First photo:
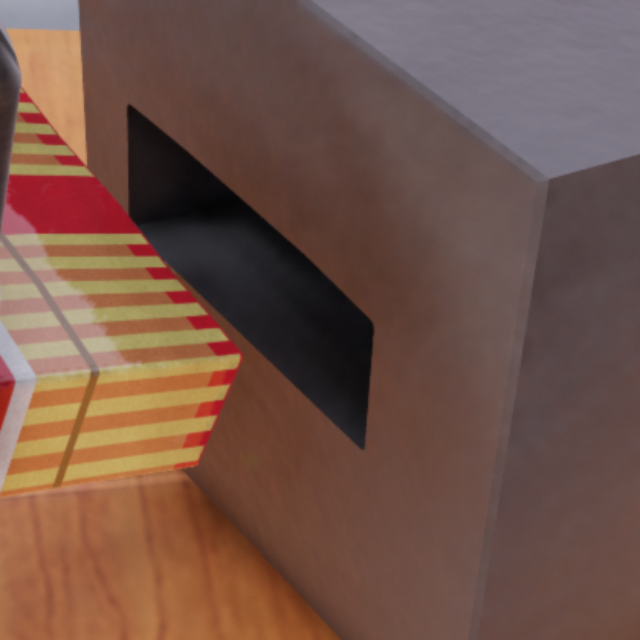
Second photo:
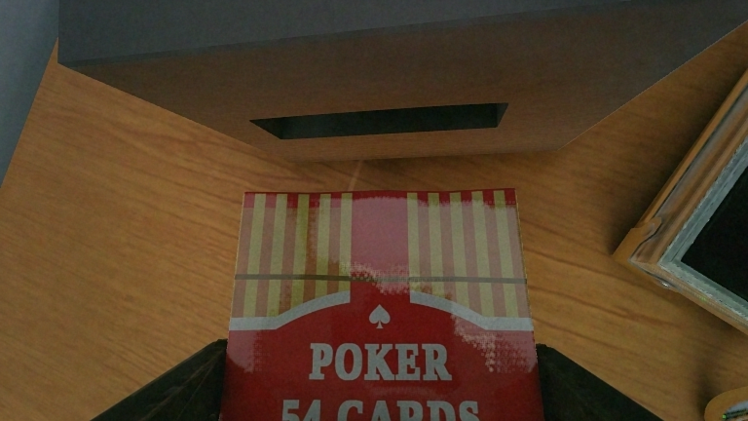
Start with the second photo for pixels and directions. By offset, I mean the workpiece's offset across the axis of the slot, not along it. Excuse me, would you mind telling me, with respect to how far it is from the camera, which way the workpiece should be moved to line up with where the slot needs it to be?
Farther from the camera
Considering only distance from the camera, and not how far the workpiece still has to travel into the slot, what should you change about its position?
Move it farther from the camera
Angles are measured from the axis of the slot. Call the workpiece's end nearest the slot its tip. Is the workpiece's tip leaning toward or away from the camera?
It's leaning away from the camera.
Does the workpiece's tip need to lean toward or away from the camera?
It needs to lean toward the camera.
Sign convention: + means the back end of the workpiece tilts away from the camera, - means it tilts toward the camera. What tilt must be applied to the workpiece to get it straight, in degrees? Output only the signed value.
+15
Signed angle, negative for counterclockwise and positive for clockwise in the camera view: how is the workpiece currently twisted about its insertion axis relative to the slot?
9°
